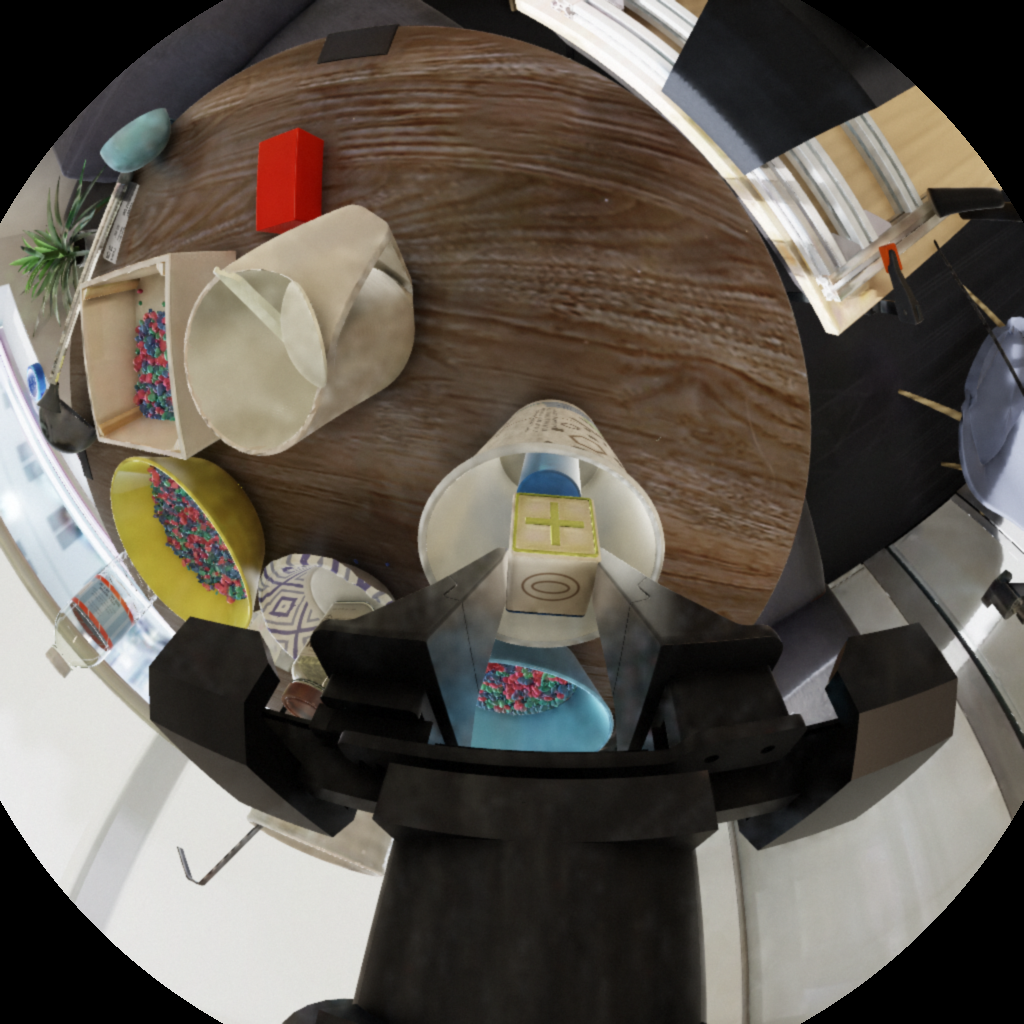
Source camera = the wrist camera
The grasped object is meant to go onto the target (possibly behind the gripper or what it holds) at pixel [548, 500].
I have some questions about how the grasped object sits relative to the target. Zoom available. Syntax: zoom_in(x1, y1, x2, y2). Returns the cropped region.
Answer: zoom_in(440, 410, 650, 620)
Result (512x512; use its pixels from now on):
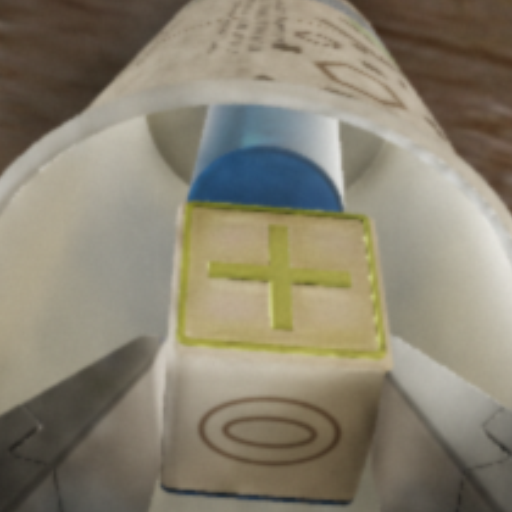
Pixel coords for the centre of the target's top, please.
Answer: (265, 221)
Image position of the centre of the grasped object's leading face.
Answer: (267, 280)
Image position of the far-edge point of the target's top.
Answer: (260, 290)
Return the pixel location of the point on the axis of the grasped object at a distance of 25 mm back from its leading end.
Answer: (264, 400)
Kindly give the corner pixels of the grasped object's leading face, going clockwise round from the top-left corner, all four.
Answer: (179, 192), (376, 210), (343, 357), (170, 342)
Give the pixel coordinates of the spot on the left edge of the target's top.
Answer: (184, 215)
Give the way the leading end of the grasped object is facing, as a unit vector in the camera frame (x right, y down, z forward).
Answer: [0.08, -0.63, 0.77]
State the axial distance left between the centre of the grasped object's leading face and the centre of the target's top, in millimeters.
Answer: 28 mm
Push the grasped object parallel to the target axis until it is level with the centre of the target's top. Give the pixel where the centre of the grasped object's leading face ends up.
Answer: (273, 199)
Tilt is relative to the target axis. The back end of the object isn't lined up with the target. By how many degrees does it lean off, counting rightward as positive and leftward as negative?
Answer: +2°
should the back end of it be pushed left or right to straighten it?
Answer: left
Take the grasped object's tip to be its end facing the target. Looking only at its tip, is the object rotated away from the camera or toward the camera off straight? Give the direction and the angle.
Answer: Toward the camera, 10°
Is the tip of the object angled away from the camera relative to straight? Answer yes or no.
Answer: no
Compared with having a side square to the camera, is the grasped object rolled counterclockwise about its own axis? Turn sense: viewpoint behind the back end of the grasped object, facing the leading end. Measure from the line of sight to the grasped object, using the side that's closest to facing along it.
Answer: no
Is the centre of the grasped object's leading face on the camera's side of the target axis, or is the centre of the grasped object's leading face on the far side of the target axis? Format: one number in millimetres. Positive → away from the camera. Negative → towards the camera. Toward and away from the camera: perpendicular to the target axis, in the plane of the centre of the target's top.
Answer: -5
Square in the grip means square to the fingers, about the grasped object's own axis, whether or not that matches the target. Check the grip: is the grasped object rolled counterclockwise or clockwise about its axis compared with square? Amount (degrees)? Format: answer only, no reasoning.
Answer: clockwise, 7 degrees
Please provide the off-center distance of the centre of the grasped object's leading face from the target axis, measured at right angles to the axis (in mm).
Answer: 5 mm
